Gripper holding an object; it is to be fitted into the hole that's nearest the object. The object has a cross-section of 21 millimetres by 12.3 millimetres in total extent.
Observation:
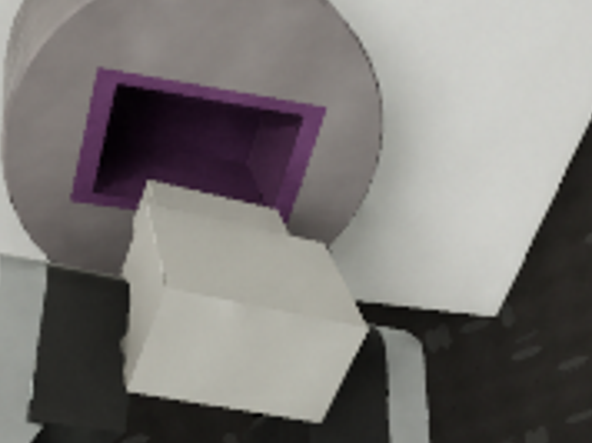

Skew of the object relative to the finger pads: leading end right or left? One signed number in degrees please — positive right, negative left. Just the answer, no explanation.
0
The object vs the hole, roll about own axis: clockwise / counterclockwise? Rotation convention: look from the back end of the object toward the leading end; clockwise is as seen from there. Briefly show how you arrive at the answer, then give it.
Across its leading end, its midline runs from [137, 209] to [266, 238]
Matched to the hole, that would run from [135, 215] to [268, 232]
So it's rolled about 5° clockwise
Answer: clockwise
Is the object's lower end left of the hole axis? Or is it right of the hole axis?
left
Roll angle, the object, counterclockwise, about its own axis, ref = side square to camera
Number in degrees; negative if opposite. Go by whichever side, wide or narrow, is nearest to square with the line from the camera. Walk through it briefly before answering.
Across its leading end, its midline runs from [137, 209] to [266, 238]
Square to the camera, that would run from [137, 246] to [269, 202]
So it's rolled about 35° clockwise
Answer: -35
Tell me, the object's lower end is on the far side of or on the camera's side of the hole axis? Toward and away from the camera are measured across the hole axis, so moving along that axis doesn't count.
far side
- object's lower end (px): [203, 224]
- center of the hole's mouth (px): [197, 154]
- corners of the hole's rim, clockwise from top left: [116, 83], [304, 115], [270, 218], [92, 193]
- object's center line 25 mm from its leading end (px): [246, 354]
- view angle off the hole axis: 29 degrees
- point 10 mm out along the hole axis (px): [211, 194]
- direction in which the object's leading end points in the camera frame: [-0.16, -0.50, 0.85]
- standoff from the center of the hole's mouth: 7.4 mm
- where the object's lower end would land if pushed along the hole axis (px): [194, 193]
